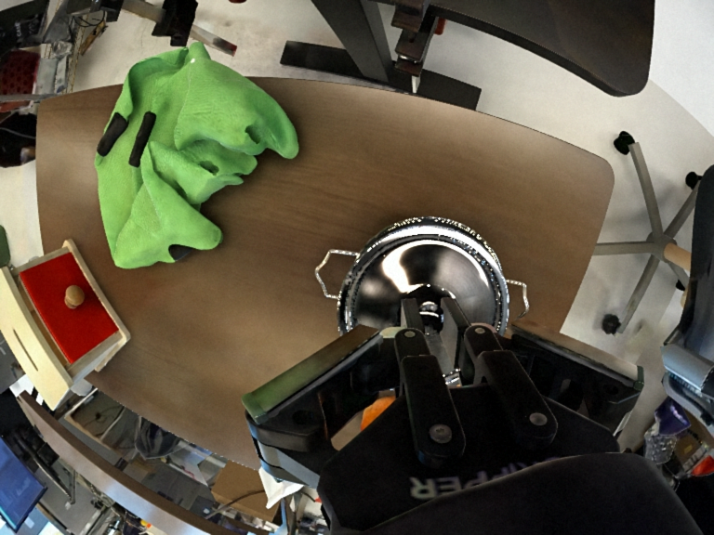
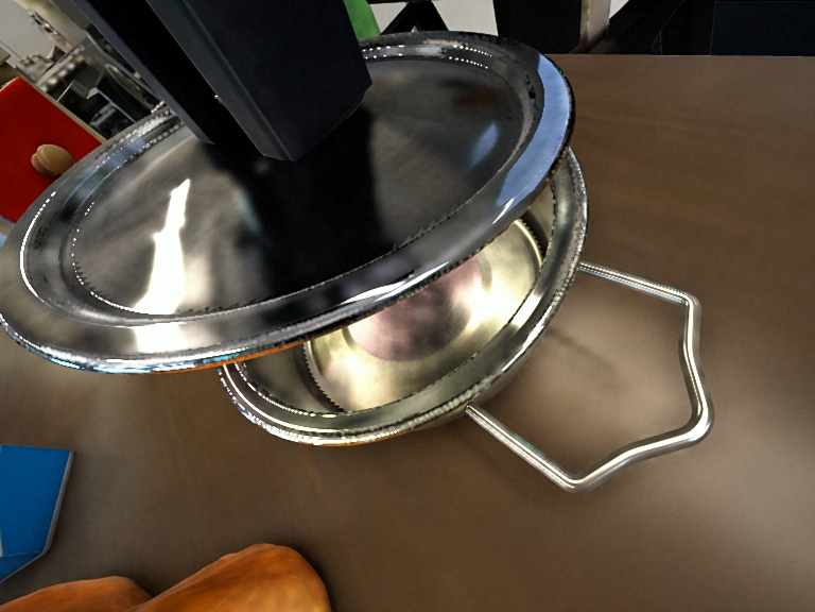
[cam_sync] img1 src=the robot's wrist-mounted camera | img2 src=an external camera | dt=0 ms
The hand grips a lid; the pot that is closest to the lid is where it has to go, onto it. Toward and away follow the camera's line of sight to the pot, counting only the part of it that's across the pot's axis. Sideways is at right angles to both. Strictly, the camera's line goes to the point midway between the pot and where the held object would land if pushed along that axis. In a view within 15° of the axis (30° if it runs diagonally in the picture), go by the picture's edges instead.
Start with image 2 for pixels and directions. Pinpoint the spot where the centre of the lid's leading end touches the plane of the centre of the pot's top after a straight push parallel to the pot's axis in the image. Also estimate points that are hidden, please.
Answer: (359, 228)
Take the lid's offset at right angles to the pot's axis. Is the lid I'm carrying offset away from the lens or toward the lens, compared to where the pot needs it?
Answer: It's offset away from the lens.
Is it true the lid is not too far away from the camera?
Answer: No
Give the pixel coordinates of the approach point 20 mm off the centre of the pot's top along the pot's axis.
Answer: (311, 166)
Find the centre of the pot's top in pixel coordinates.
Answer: (361, 230)
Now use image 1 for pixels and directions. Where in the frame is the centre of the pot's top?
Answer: (426, 296)
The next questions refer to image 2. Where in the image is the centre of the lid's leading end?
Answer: (293, 144)
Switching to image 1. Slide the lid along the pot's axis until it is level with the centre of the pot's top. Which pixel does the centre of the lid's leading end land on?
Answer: (424, 295)
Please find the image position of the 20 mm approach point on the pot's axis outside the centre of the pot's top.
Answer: (428, 311)
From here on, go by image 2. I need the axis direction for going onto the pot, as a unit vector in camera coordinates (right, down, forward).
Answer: [0.40, 0.46, 0.79]
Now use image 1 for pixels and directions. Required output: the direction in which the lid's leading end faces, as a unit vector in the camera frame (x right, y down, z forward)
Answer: [0.05, -0.13, 0.99]
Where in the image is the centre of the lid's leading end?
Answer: (425, 314)
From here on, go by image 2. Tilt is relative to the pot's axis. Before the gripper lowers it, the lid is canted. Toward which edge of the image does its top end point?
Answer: Right
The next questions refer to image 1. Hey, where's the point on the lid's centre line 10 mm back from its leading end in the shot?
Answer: (428, 319)
